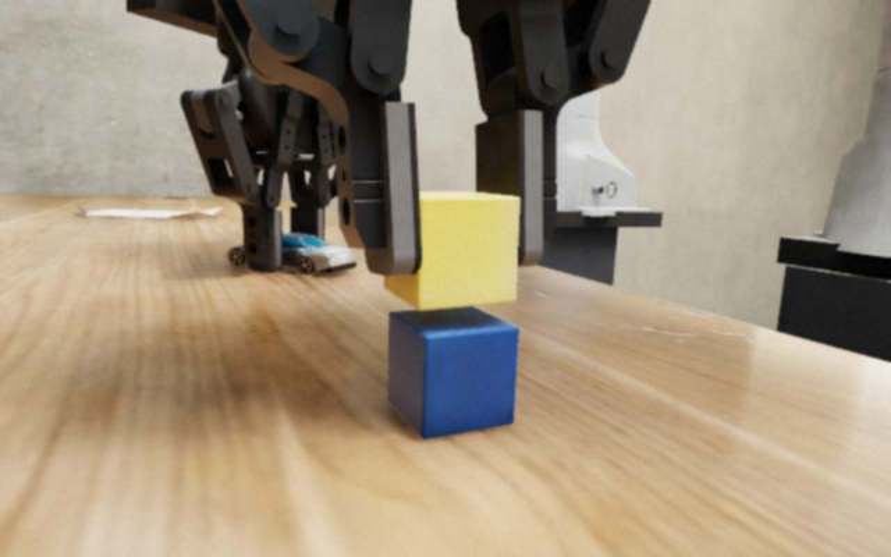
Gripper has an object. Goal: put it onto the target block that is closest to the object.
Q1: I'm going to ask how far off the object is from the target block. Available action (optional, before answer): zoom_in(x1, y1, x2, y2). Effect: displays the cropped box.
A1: zoom_in(300, 140, 530, 370)
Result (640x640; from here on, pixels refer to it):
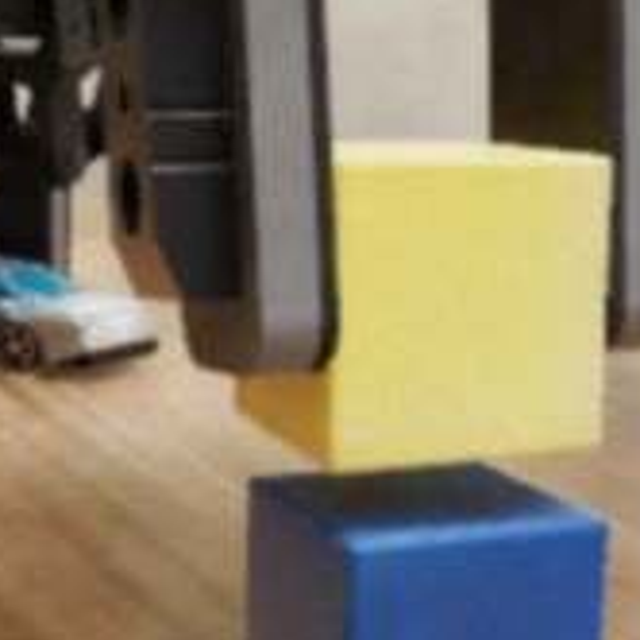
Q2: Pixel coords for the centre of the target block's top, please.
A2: (422, 497)
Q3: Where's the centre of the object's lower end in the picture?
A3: (409, 431)
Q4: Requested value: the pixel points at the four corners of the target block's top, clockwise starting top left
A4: (244, 474), (480, 458), (615, 520), (350, 545)
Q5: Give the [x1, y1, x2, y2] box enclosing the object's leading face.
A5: [232, 395, 602, 477]
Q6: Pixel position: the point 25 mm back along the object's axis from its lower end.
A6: (414, 157)
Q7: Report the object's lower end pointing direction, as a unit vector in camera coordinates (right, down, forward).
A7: [-0.02, 0.98, 0.20]
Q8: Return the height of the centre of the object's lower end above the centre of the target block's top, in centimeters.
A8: 0.56 cm
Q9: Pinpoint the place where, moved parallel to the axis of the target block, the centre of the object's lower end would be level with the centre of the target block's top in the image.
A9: (407, 490)
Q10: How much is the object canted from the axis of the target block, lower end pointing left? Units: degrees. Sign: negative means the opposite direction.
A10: -1
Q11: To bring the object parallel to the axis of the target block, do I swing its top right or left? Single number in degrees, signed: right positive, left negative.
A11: +1
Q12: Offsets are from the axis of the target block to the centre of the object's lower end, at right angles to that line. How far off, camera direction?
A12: 2.2 mm too far from the camera.
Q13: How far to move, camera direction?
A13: 2.2 mm toward the camera.
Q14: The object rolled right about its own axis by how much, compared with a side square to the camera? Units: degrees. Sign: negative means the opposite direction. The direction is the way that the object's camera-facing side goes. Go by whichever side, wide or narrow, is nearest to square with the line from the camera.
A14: +24
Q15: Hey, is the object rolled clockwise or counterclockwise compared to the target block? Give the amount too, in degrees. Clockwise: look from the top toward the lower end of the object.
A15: Clockwise, 1°
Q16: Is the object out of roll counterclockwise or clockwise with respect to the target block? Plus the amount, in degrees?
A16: Clockwise, 1°
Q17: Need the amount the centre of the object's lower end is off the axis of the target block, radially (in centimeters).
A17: 0.26 cm
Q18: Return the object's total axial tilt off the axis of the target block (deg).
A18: 2°
